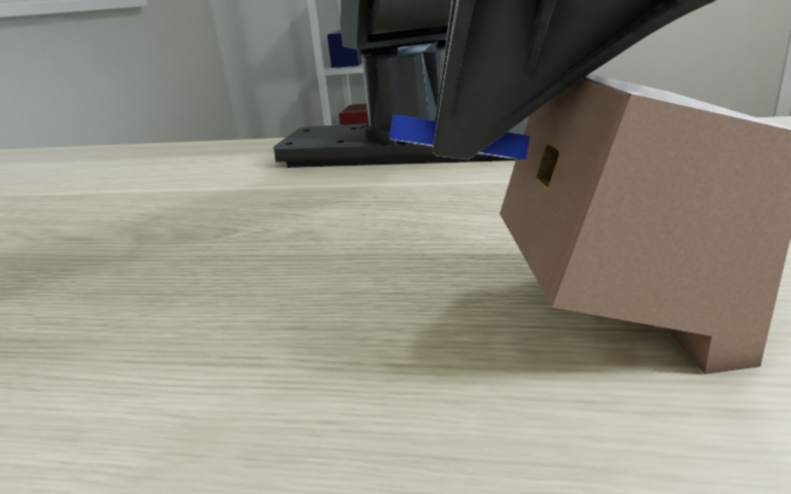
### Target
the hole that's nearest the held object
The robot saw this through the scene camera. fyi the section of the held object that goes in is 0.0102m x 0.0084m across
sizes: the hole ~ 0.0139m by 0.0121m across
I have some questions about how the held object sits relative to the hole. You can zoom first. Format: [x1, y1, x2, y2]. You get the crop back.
[460, 90, 590, 220]
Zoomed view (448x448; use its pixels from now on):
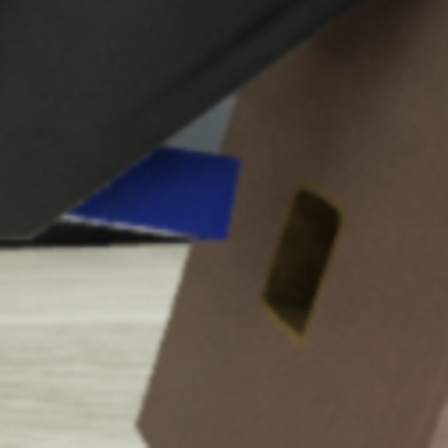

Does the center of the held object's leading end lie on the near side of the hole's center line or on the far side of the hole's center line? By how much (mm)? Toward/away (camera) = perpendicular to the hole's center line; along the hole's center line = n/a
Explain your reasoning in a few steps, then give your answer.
Leading end at [224, 201], hole at [300, 259]
Gap along the axis ≈ 6.9 mm
Pushed straight in, it lands at [293, 215]
Its miss has a component of 18.6 px to the far side
Scale that way ≈ 3.5 px/mm
Offset = 18.6 / 3.5 = 5.3 mm
=> far side, 5.3 mm

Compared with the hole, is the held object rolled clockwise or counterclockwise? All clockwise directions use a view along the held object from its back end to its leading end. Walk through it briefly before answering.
Across its leading end, its midline runs from [217, 240] to [232, 160]
Matched to the hole, that would run from [215, 239] to [234, 161]
So it's rolled about 15° counterclockwise
=> counterclockwise

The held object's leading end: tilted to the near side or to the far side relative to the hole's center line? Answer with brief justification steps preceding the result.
If it were straight, the held object would be seen about 73° from end-on
It's seen about 78° from end-on
Its back end leans 78 - 73 = 5° to the far side, so its leading end points to the near side
=> near side

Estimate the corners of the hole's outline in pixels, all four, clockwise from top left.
[300, 180], [343, 215], [300, 341], [262, 298]

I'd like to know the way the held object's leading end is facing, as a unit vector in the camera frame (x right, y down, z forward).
[0.99, 0.15, 0.01]

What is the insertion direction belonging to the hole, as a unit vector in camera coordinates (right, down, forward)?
[0.98, 0.18, 0.10]

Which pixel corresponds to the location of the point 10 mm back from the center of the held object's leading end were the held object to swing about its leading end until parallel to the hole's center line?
[124, 180]
